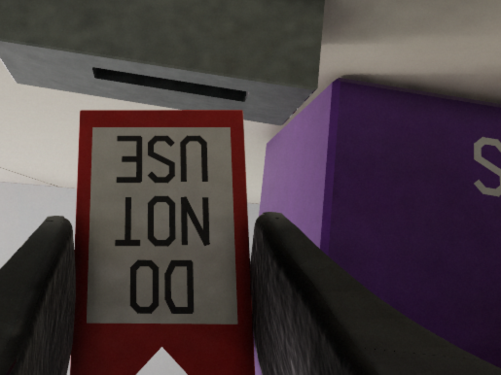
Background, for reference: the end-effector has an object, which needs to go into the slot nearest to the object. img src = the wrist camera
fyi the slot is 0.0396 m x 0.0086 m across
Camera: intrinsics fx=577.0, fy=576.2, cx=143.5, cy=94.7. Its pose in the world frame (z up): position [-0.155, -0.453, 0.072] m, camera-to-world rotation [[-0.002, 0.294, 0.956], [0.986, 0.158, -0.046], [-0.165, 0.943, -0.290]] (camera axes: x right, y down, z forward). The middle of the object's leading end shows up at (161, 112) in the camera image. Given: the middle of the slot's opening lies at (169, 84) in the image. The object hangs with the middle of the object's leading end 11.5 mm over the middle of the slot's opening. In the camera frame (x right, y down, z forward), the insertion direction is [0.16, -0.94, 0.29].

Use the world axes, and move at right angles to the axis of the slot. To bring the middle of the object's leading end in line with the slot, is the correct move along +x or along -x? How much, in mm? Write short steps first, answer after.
Move right ≈ 1.0 mm, along [0.01, 1.00, 0.00]
Move to the far side ≈ 14.4 mm, along [1.00, -0.01, 0.00]
x: 1.0 × 0.01 + 14.4 × 1.0 = 14.4 mm
=> +x, 14.4 mm

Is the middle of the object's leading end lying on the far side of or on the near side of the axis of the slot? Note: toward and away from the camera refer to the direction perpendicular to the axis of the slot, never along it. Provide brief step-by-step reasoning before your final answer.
Leading end at (161, 112), slot at (169, 84)
Gap along the axis ≈ 11.5 mm
Pushed straight in, it lands at (168, 64)
Its miss has a component of 19.7 px to the near side
Scale that way ≈ 1.36 px/mm
Offset = 19.7 / 1.36 = 14.5 mm
=> near side

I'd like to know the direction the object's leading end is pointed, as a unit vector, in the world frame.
[-0.01, -0.16, -0.99]

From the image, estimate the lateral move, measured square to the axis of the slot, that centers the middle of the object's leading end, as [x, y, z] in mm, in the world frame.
[14.4, 0.9, 0.0]

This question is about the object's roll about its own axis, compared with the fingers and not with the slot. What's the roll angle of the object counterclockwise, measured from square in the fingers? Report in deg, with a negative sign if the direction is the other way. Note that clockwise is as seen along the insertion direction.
1

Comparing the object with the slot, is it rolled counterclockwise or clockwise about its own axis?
counterclockwise

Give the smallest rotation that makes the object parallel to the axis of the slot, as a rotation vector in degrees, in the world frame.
[9, -1, 0]

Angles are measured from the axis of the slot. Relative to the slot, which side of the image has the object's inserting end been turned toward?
Left

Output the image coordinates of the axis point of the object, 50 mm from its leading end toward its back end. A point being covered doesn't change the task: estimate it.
(161, 354)

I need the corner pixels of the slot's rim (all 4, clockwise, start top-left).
(91, 67), (250, 92), (244, 102), (94, 78)

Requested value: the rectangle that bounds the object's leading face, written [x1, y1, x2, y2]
[79, 109, 243, 115]

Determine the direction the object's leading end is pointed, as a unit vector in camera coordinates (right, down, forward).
[0.01, -0.96, 0.28]

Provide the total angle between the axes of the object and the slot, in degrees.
9°
